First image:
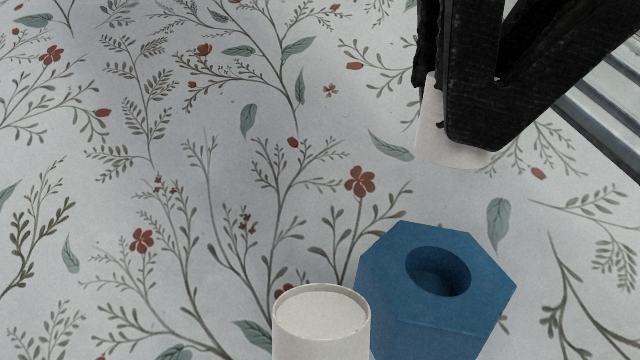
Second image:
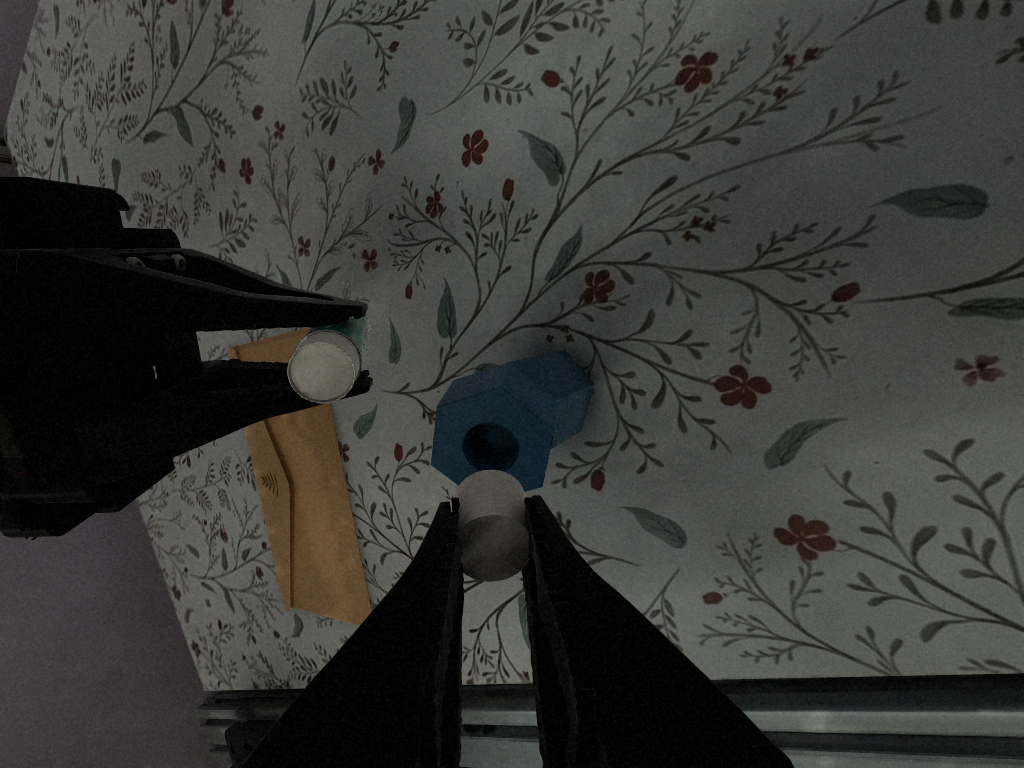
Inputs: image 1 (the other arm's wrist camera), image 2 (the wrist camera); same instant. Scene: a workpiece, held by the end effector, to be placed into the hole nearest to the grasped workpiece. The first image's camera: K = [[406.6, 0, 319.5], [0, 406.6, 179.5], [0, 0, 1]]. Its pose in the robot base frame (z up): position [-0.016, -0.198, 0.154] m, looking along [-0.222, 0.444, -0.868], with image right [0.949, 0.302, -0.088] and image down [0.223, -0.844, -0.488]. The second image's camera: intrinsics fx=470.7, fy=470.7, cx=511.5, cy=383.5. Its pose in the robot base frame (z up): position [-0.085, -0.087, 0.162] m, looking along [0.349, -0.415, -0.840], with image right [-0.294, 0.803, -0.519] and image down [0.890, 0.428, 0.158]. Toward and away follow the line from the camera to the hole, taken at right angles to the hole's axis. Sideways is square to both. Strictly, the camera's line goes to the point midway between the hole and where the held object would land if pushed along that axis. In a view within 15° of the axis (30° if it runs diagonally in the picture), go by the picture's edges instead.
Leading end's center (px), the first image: (450, 154)
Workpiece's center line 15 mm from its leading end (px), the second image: (491, 534)
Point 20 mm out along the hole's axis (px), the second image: (480, 479)
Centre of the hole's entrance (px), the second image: (490, 448)
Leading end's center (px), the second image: (489, 500)

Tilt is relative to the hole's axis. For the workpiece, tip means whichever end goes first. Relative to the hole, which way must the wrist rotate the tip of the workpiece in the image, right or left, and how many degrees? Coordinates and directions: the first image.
Left, 5.5 degrees

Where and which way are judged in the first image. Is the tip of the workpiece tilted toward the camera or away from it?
toward

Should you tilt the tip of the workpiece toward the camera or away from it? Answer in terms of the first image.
away
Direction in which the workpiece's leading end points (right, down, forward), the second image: [-0.07, -0.35, 0.94]

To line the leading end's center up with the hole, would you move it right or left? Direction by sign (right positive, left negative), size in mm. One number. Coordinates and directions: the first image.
7.4

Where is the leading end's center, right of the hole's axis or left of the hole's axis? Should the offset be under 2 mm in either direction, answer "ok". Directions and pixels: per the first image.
Left
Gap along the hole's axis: 38.2 mm
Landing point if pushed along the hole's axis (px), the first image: (417, 254)
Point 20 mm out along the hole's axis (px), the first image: (456, 221)
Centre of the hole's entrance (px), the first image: (437, 269)
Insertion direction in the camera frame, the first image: [-0.09, 0.81, 0.58]
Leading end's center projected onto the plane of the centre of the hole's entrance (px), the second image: (506, 436)

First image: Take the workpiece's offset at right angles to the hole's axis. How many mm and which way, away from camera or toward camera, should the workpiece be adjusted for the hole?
3.2 mm toward the camera.

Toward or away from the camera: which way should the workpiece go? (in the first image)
Toward the camera
